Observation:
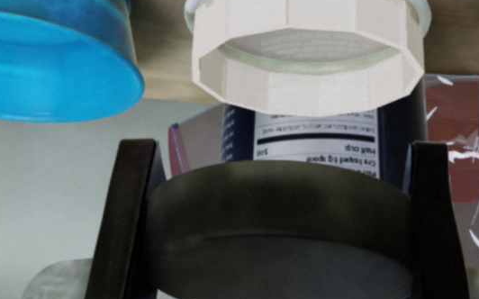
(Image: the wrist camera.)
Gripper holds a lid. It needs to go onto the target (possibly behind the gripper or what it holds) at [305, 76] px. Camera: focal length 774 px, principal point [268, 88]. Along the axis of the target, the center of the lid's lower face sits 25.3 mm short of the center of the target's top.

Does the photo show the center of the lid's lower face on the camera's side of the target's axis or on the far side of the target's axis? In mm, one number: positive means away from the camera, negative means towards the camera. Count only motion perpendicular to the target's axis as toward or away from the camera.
8.4

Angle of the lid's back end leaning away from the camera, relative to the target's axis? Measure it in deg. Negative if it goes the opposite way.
-9

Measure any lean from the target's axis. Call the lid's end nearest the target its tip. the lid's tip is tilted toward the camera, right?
no

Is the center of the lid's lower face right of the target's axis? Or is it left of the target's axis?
Left

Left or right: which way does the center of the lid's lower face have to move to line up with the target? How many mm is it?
3.9 mm right

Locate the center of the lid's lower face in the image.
[281, 215]

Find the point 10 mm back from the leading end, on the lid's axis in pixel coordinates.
[280, 266]

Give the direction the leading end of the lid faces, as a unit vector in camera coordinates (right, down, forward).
[0.03, -0.86, 0.52]

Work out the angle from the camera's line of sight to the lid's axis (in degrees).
68

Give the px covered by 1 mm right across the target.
5.2

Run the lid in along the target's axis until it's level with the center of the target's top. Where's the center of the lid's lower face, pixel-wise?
[285, 92]

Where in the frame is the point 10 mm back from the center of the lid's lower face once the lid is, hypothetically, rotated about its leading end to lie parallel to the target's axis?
[280, 268]

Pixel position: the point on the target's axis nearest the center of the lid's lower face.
[303, 205]

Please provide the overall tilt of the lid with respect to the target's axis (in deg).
9
